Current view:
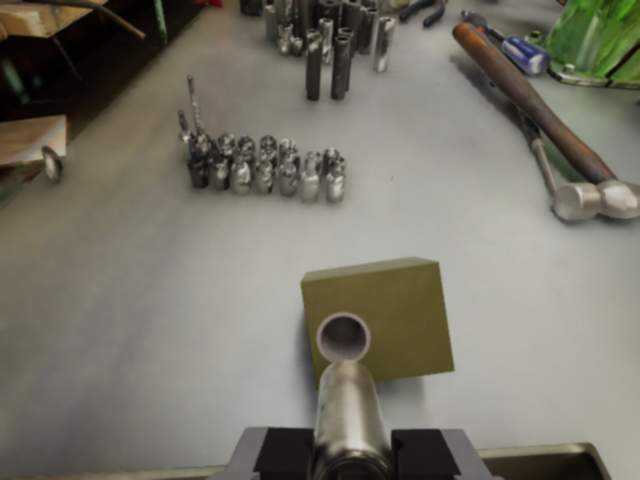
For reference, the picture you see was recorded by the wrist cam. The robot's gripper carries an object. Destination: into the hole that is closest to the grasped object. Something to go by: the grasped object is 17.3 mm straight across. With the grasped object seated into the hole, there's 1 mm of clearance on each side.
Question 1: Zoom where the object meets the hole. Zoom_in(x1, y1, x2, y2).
zoom_in(240, 230, 490, 480)
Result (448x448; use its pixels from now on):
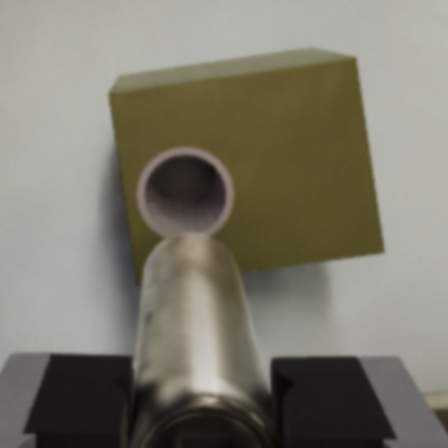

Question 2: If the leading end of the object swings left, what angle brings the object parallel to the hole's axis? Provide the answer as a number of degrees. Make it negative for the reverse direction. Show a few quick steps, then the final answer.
Leading end at [190, 277]
30 mm back along its center line: [197, 371]
If it were straight, that would be at [202, 365]
The difference has a component of 5.3 px left
At about 7.38 px/mm, that's 5.3 / 7.38 = 0.7 mm
Its back end leans asin(0.7 / 30) = 1° that way, so its leading end points right
=> 1

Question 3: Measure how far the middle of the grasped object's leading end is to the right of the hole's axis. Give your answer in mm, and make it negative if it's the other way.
-1.3

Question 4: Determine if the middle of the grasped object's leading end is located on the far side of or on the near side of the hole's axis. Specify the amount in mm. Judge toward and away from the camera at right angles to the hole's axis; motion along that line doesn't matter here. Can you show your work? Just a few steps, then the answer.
Leading end at [190, 277], hole at [185, 194]
Gap along the axis ≈ 37.4 mm
Pushed straight in, it lands at [182, 213]
Its miss has a component of 18.5 px to the far side
Scale that way ≈ 4.21 px/mm
Offset = 18.5 / 4.21 = 4.4 mm
=> far side, 4.4 mm

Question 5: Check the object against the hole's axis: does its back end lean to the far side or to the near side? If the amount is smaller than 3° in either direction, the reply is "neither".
neither
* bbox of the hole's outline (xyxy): [144, 154, 226, 235]
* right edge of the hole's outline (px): [226, 189]
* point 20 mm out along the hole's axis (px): [189, 221]
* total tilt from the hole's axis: 2°
